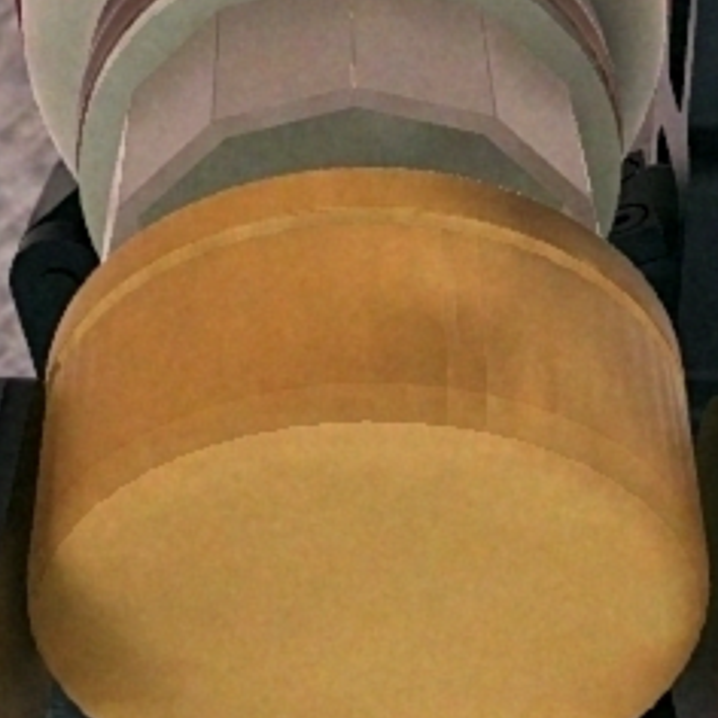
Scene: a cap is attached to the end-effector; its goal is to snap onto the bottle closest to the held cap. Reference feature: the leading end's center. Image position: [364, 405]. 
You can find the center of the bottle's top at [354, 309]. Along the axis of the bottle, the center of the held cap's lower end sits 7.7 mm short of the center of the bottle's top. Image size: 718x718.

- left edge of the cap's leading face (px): [50, 414]
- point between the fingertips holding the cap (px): [372, 561]
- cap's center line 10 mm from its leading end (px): [366, 530]
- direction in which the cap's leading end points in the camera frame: [-0.01, -0.76, 0.65]
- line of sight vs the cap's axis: 48 degrees
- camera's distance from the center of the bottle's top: 11.9 cm
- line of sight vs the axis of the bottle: 39 degrees
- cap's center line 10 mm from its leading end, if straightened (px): [368, 517]
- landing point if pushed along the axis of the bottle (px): [361, 328]

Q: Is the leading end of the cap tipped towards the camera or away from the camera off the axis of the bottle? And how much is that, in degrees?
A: 7 degrees towards

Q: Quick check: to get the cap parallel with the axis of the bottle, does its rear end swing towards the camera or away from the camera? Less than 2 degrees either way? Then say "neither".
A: towards

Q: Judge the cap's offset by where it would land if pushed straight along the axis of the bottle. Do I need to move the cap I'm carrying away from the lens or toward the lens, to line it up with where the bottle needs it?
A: I need to move it toward the lens.
